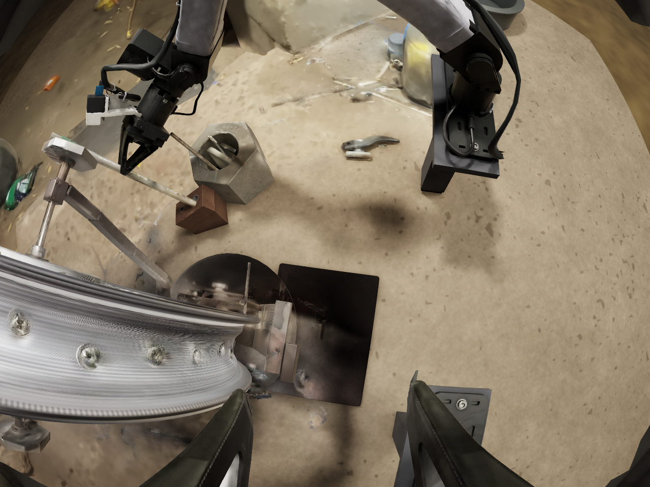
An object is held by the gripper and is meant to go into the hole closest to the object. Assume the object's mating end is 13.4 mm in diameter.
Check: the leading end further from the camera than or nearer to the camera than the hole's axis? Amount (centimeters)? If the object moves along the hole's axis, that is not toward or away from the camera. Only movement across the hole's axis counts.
Hard to tell from this view: somewhere between 0.80 cm nearer and 0.90 cm further. A closer look or another angle would help.
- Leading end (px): [194, 203]
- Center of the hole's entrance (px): [195, 199]
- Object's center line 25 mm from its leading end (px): [184, 199]
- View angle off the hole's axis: 59 degrees
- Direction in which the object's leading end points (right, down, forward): [0.51, 0.28, 0.82]
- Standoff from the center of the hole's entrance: 0.10 cm
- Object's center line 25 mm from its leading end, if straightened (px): [184, 199]
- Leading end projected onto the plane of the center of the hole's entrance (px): [194, 204]
